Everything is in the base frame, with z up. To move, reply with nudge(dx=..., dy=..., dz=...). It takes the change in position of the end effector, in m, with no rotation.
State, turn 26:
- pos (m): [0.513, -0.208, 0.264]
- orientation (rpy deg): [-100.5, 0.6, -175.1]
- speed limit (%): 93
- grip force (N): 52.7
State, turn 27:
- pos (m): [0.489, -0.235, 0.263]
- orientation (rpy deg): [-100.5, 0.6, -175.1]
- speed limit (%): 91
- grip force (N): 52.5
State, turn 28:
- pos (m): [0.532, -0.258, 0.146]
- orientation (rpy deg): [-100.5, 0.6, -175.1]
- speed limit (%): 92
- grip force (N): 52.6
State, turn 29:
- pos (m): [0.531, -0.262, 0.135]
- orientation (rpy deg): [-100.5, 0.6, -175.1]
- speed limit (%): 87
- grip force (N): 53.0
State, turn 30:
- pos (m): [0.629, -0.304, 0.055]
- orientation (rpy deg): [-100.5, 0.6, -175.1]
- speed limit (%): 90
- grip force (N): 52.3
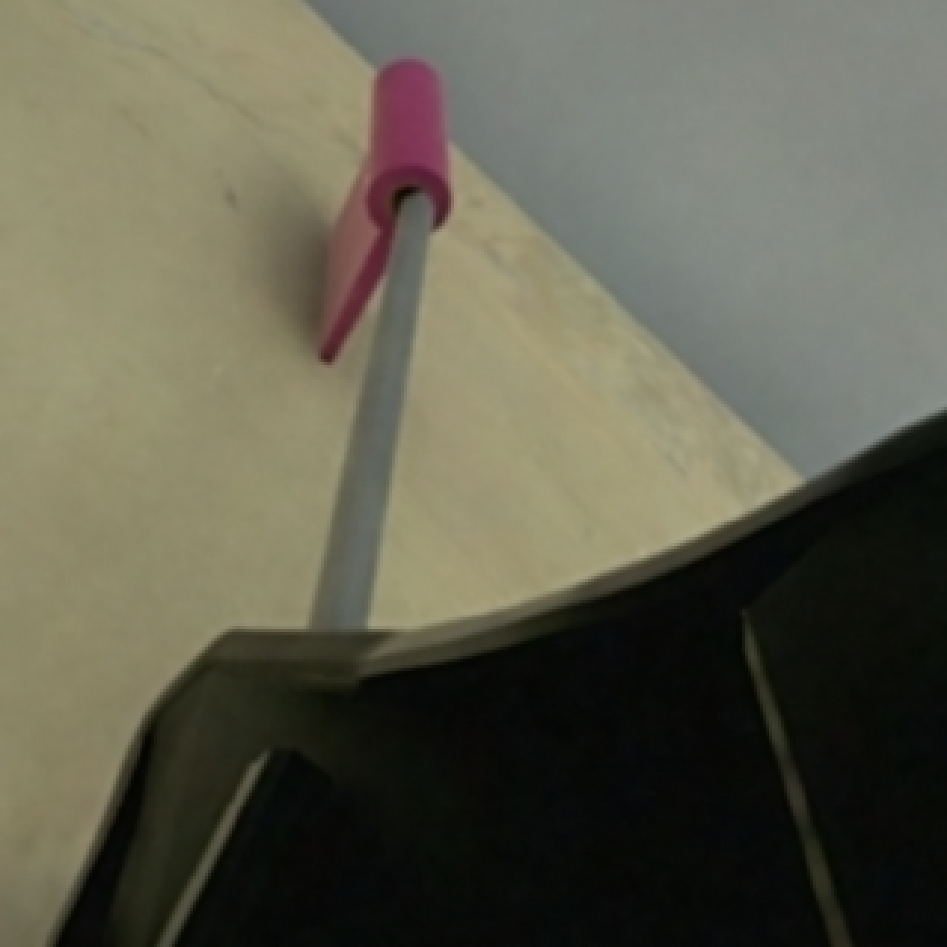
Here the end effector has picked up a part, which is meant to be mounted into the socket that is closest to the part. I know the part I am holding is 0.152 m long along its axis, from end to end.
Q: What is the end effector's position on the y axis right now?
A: -0.304
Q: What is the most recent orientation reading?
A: [-100.5, 0.6, -175.1]
